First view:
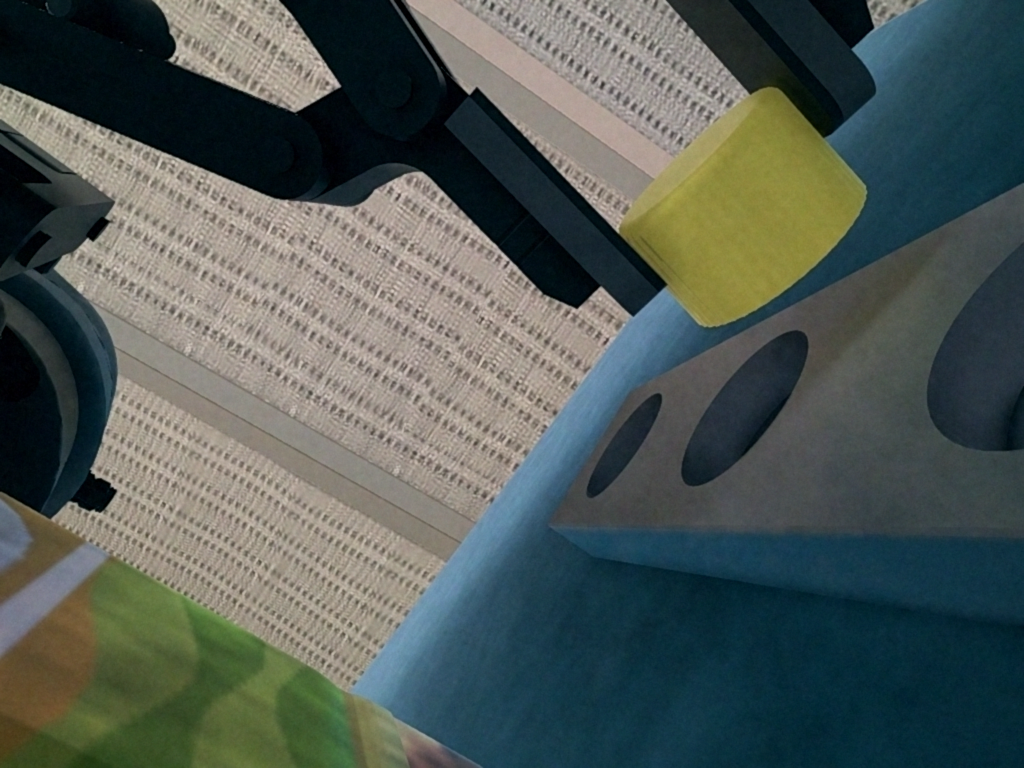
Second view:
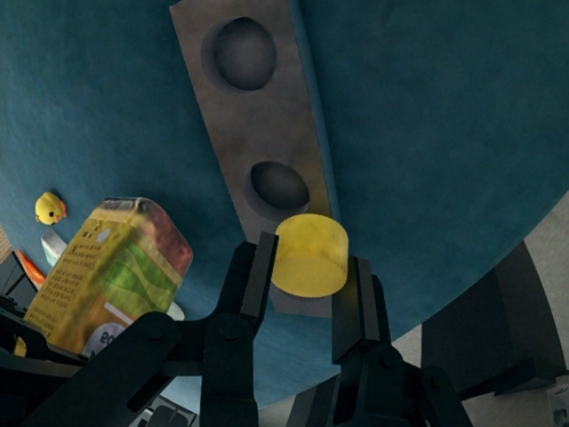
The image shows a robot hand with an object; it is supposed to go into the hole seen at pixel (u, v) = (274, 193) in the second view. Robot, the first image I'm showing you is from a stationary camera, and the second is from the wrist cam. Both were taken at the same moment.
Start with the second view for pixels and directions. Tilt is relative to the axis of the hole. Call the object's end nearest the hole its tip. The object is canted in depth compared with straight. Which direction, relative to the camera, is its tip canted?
Toward the camera
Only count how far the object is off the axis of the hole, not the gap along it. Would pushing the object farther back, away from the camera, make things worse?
Yes
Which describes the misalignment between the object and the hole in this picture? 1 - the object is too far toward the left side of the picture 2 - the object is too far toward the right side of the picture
2
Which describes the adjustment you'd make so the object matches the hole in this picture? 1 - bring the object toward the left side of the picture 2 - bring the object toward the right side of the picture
1
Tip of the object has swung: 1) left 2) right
1
